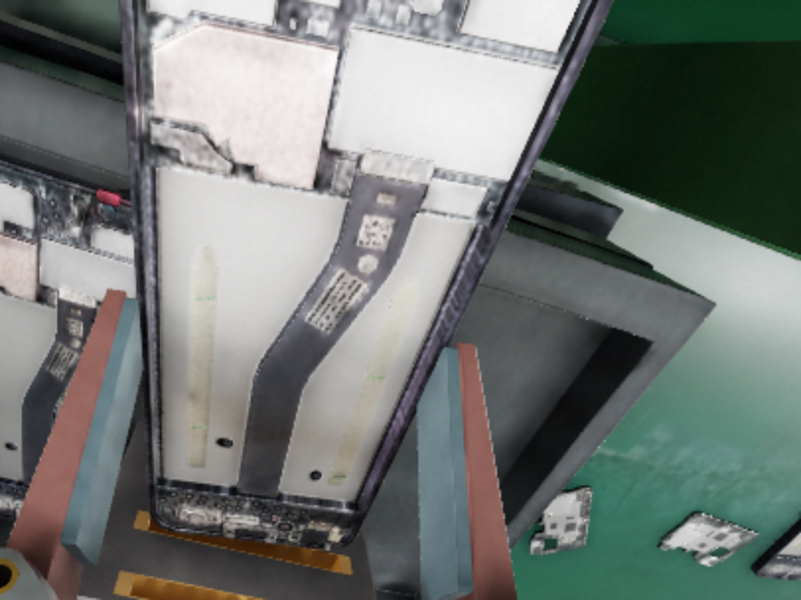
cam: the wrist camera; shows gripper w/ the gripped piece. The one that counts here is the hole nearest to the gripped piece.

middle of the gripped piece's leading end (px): [251, 534]
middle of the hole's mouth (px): [247, 543]
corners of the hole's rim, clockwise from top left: [151, 513], [338, 555], [341, 572], [146, 530]
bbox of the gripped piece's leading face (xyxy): [162, 515, 337, 552]
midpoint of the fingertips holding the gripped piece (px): [292, 313]
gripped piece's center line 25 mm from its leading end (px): [260, 493]
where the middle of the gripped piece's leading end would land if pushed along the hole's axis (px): [247, 543]
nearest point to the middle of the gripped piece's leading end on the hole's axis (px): [251, 533]
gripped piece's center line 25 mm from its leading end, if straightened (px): [271, 486]

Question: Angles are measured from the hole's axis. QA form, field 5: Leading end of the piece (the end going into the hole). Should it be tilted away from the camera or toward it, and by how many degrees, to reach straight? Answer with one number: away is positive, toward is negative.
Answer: -12°

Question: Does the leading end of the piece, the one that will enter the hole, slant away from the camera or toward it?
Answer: away

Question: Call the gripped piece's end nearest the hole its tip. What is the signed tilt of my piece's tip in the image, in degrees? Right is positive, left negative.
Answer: 6°

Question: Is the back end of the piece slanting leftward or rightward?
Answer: It slants leftward.

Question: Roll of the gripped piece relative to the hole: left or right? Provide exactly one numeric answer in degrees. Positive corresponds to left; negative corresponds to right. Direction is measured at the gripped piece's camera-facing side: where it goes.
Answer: 0

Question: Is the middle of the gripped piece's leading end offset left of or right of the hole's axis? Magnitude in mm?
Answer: 0.0 mm
